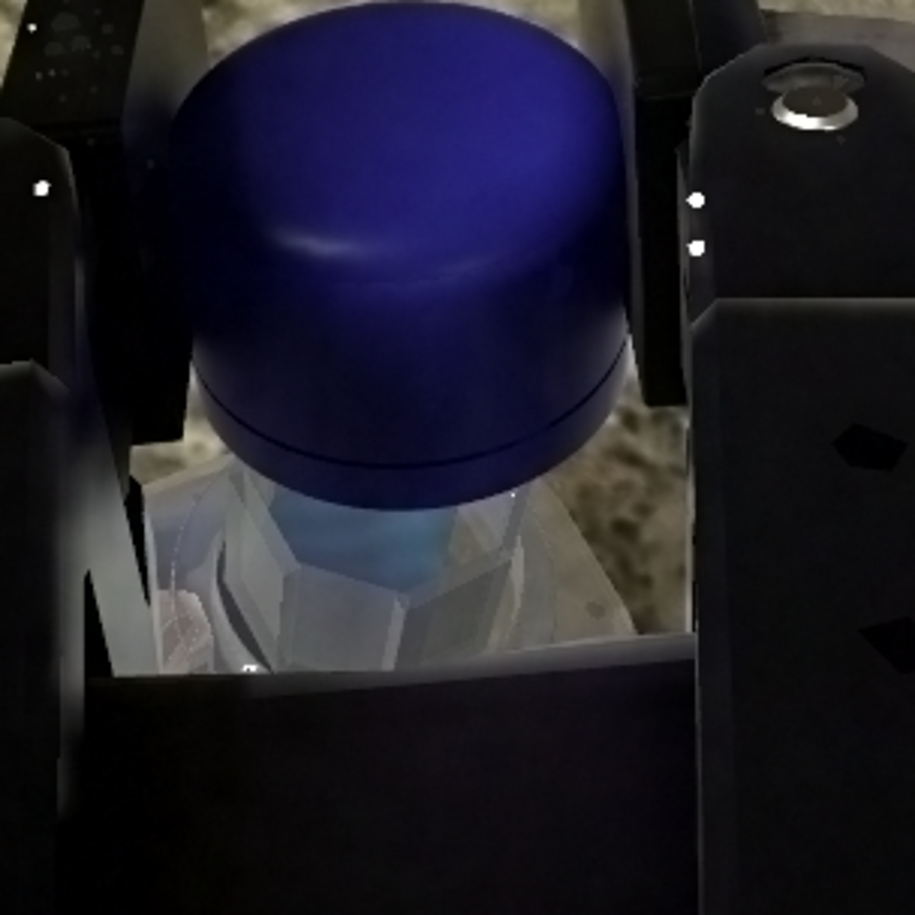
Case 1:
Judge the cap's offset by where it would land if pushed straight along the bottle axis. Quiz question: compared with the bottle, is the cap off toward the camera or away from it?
Toward it
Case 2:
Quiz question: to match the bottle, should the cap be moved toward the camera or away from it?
Away from it
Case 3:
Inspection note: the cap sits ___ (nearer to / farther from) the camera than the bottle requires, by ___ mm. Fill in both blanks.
Nearer to, 2.1 mm
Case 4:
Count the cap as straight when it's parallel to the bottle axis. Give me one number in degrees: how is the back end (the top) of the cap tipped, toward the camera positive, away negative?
-13°
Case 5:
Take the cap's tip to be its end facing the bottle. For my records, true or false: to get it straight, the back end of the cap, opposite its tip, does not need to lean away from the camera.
True
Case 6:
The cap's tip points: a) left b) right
b
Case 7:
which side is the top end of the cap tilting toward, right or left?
left
